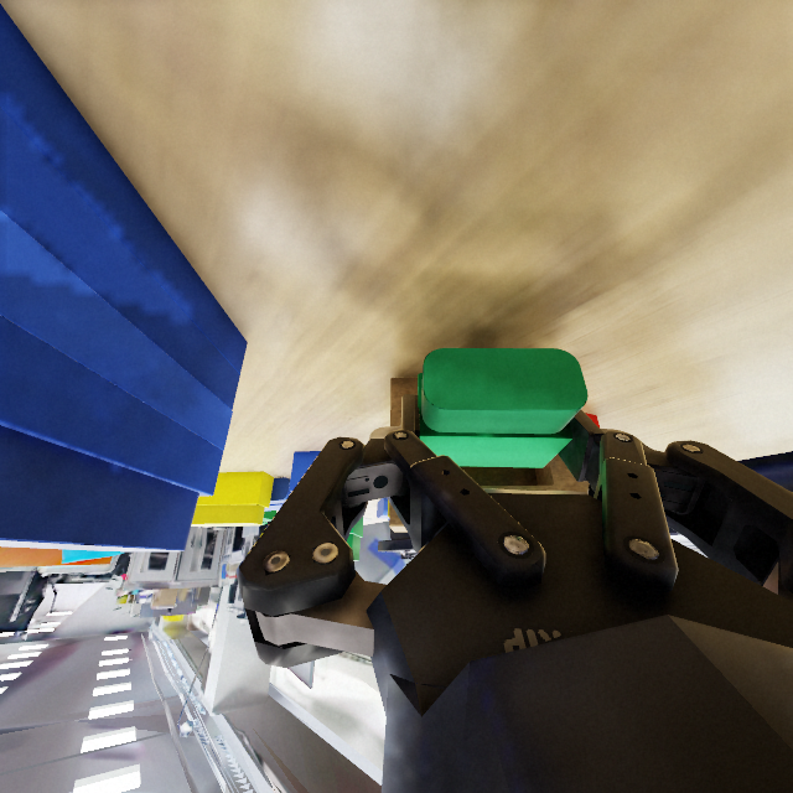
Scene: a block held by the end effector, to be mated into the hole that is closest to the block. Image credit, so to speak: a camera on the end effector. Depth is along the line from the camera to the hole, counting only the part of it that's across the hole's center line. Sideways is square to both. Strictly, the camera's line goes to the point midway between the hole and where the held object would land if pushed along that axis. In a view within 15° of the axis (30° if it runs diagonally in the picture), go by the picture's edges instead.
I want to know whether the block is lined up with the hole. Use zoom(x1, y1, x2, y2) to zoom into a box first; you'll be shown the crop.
zoom(360, 290, 650, 580)
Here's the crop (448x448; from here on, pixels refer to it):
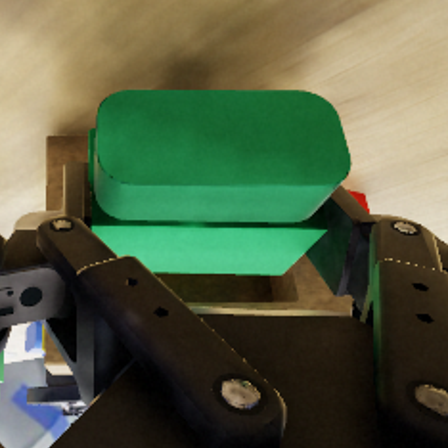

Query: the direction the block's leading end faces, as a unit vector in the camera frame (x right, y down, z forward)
[0.04, 0.50, 0.87]

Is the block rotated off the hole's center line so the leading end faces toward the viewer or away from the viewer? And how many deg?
4 degrees toward

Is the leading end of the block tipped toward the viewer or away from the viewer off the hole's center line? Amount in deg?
4 degrees toward

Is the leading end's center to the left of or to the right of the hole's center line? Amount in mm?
7.4 mm left

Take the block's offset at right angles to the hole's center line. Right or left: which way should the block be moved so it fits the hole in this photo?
right

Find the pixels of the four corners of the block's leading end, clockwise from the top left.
(87, 186), (267, 188), (283, 275), (86, 271)

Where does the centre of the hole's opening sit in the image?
(192, 254)

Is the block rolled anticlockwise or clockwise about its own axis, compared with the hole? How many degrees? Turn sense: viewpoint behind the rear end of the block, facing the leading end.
2 degrees clockwise

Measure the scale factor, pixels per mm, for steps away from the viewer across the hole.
2.7

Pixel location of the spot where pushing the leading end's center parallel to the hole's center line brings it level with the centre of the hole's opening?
(177, 234)

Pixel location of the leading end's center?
(180, 228)

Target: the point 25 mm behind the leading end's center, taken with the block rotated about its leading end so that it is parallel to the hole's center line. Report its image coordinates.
(192, 200)

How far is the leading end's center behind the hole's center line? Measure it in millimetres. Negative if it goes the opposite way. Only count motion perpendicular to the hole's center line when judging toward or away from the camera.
4.1

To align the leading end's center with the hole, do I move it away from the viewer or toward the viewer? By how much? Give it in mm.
4.1 mm toward
